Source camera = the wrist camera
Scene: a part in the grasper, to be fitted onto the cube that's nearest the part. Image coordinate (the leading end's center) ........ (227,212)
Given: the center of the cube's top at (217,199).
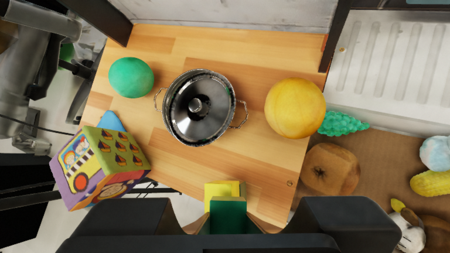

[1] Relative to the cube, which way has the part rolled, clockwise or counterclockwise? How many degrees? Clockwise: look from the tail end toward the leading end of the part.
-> Clockwise, 2°

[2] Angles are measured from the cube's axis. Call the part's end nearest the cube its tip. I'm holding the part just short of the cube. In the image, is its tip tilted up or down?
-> Down

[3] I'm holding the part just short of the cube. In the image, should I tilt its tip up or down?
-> Up

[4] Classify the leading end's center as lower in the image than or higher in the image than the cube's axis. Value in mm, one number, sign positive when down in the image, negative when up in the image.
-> 9
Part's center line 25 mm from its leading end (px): (227,219)
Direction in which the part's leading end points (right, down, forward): [0.00, 0.24, 0.97]
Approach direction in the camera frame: [0.34, 0.15, 0.93]
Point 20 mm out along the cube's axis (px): (209,203)
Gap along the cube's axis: 9 mm
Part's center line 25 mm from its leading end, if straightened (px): (217,221)
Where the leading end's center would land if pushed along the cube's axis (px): (230,210)
